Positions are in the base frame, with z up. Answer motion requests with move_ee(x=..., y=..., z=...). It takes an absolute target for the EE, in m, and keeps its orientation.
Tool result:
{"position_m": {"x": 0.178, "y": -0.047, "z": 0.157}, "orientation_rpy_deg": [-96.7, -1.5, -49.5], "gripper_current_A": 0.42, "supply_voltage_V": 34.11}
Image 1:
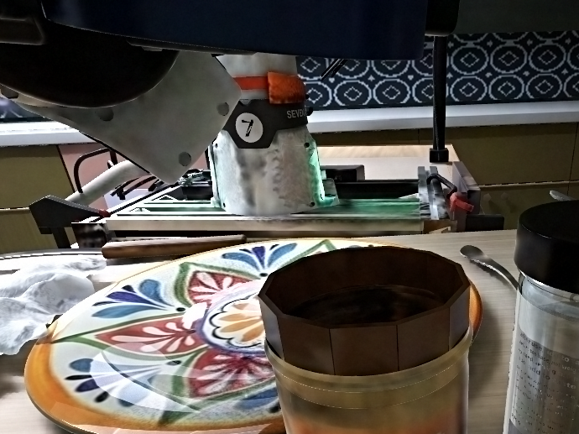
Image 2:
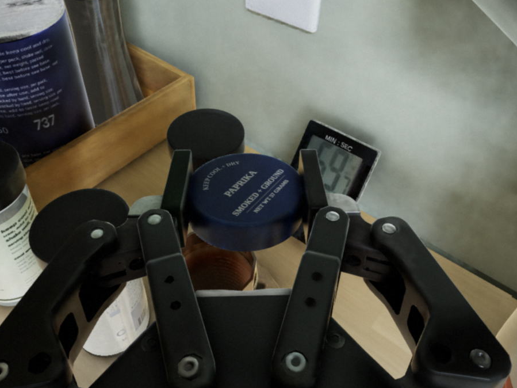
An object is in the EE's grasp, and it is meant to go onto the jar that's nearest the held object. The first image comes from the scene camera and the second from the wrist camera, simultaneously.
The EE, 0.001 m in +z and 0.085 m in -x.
move_ee(x=0.093, y=-0.047, z=0.158)

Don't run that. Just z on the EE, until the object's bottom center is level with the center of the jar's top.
move_ee(x=0.178, y=-0.047, z=0.114)
